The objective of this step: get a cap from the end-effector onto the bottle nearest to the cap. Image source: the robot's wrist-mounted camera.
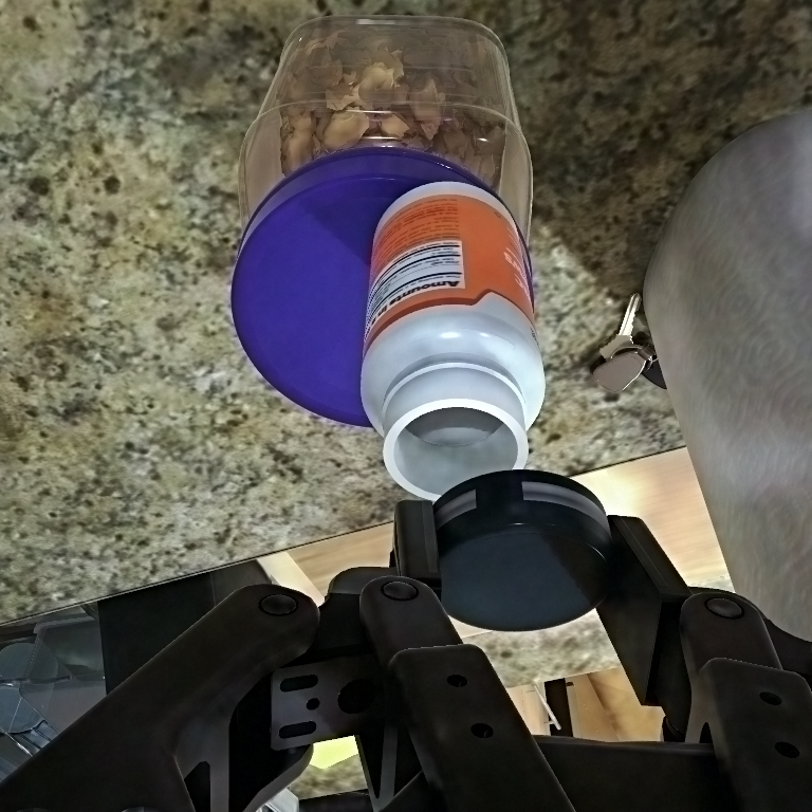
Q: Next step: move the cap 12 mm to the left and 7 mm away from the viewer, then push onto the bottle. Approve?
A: No. Tilt the cap's back end 3° toward the viewer, pivoting on its leading end. Then make that move, and slide it straight on.
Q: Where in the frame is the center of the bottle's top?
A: (455, 453)
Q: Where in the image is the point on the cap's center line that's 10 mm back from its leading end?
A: (518, 568)
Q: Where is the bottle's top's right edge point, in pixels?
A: (529, 448)
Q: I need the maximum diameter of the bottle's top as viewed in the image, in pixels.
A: 146 px
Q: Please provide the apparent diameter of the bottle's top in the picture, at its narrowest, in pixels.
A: 104 px
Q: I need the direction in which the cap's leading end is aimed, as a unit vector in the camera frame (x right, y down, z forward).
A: [0.02, -0.69, 0.72]
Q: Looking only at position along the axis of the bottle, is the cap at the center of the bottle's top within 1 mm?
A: no
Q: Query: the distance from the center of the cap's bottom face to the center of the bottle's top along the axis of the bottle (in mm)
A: 31 mm
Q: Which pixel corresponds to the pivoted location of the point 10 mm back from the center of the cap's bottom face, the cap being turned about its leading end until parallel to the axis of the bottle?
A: (518, 566)
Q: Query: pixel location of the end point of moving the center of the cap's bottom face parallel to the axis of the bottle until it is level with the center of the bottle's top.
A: (503, 429)
